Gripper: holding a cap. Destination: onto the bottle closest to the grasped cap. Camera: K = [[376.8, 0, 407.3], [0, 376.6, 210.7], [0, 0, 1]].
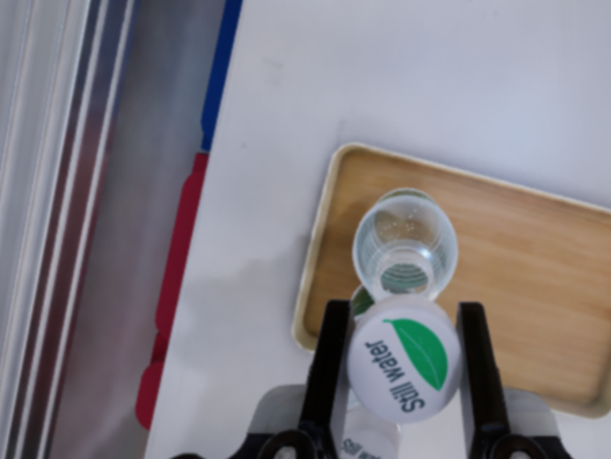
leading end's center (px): (405, 347)
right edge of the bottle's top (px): (435, 290)
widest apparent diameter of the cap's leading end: 108 px
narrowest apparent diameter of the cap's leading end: 105 px
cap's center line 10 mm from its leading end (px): (405, 358)
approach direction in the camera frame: [0.00, -0.12, 0.99]
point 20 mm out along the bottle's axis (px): (403, 308)
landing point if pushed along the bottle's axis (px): (406, 303)
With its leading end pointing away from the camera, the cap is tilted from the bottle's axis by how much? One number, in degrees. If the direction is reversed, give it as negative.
9
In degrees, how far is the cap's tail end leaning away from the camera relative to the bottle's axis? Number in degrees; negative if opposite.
-9
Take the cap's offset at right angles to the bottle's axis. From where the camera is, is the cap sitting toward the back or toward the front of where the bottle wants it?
back
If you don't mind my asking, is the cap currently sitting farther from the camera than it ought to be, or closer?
farther
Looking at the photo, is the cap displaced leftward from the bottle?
No
